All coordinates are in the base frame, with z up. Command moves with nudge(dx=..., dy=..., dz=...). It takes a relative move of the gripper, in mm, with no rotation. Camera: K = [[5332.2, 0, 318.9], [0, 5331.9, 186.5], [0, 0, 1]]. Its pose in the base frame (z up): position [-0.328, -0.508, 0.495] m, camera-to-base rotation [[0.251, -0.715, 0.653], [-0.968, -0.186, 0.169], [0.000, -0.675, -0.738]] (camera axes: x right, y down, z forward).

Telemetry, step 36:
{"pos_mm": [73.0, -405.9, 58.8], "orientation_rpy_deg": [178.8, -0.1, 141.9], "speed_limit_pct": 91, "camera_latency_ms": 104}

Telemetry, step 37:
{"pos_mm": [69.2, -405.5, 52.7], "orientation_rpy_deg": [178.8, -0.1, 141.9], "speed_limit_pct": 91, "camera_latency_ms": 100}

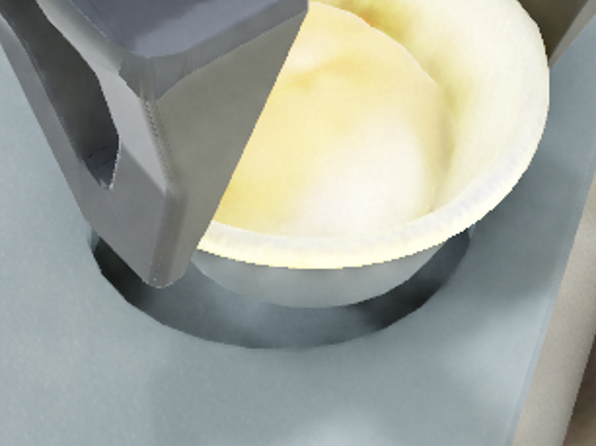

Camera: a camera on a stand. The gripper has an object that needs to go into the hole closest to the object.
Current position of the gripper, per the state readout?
[69.2, -405.5, 52.7]
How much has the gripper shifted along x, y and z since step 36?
[-3.8, 0.4, -6.1]
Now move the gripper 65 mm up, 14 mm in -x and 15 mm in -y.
nudge(dx=-14.0, dy=-15.0, dz=65.0)
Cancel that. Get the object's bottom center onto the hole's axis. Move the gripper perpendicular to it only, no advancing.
nudge(dx=2.2, dy=4.1, dz=0.0)
